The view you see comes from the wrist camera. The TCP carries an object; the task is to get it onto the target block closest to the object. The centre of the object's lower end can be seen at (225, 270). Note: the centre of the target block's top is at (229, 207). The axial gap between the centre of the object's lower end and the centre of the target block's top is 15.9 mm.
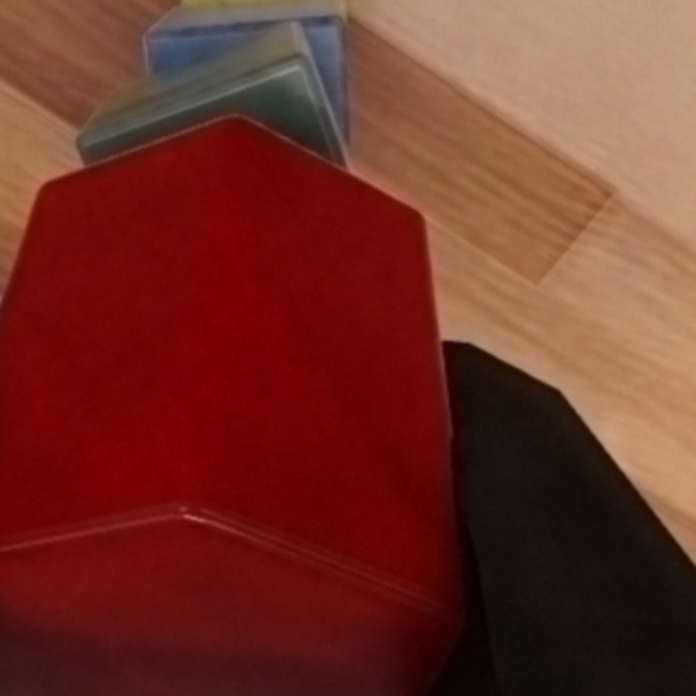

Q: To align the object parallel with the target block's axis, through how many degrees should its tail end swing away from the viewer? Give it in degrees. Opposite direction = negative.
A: -25
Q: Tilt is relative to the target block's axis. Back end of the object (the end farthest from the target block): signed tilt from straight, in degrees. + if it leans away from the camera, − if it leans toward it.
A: 25°
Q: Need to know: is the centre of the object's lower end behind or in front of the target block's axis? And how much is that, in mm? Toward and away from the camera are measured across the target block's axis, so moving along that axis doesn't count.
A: 1.7 mm behind
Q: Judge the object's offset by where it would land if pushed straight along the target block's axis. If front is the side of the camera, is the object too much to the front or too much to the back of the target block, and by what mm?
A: Too much to the back, 1.7 mm.
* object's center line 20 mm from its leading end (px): (215, 437)
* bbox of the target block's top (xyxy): [69, 50, 387, 349]
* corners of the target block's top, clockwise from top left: (69, 139), (307, 50), (387, 274), (159, 349)
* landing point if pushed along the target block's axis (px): (227, 221)
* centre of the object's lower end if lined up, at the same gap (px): (227, 255)
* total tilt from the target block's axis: 25°
